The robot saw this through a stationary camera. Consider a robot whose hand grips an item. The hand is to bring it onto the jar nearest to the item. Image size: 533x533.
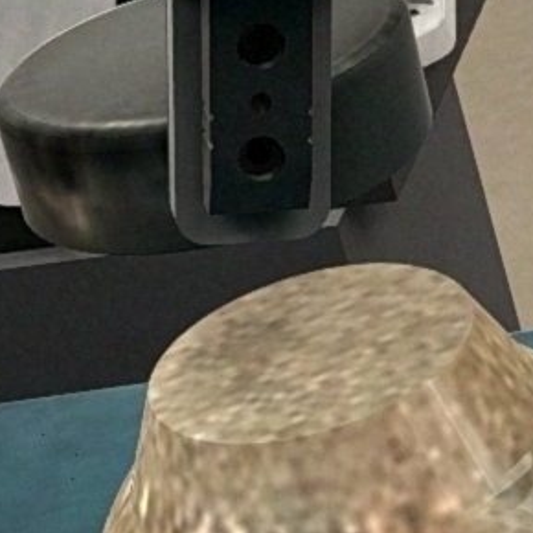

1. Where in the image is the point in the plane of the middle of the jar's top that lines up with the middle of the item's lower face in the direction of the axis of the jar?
(285, 343)
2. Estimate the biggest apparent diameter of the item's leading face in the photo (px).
421 px
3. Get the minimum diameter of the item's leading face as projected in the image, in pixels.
155 px
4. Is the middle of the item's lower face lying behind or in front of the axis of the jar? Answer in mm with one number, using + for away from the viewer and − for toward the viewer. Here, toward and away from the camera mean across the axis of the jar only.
4.1
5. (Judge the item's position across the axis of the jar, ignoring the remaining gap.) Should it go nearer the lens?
Yes
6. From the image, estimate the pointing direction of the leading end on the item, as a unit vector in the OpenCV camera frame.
[0.21, 0.90, 0.39]
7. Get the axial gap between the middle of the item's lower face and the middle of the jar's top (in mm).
34.0 mm
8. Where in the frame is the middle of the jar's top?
(309, 348)
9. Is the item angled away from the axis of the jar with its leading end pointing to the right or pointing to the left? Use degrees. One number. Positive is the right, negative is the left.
-3
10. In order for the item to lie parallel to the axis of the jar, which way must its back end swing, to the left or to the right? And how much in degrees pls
left, 3°
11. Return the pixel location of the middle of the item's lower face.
(227, 158)
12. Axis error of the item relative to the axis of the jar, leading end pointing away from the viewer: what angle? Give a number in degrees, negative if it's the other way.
-1
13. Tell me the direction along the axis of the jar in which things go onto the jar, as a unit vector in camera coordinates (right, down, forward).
[0.26, 0.88, 0.41]
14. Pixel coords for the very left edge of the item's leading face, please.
(23, 212)
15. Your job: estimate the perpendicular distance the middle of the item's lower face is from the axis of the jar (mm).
5.4 mm
